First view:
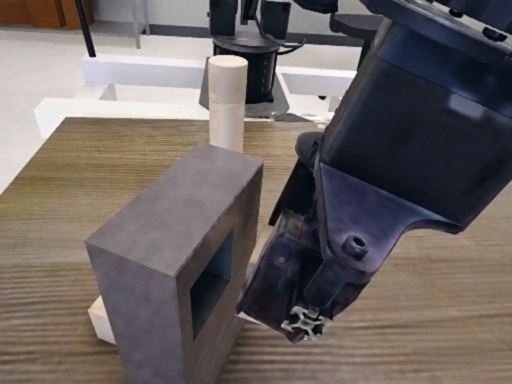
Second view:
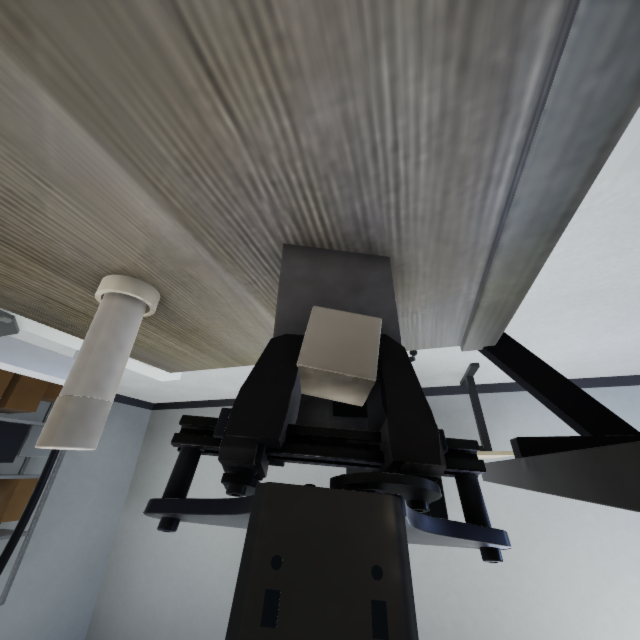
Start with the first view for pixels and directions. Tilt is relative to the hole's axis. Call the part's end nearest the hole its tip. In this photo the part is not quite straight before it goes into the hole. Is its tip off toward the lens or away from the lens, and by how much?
Toward the lens, 9°
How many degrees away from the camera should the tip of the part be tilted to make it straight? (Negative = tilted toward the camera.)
9°
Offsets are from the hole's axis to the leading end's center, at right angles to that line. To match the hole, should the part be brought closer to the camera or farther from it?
Closer
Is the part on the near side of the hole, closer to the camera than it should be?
No
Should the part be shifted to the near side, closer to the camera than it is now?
Yes
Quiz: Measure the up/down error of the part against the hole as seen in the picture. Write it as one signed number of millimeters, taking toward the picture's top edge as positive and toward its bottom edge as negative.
+11.2 mm
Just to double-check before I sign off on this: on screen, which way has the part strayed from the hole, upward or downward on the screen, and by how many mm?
Upward, 11.2 mm
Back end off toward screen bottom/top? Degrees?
Toward screen top, 2°
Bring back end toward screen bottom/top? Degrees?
Toward screen bottom, 2°
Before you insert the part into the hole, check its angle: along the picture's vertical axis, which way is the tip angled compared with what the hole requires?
Down
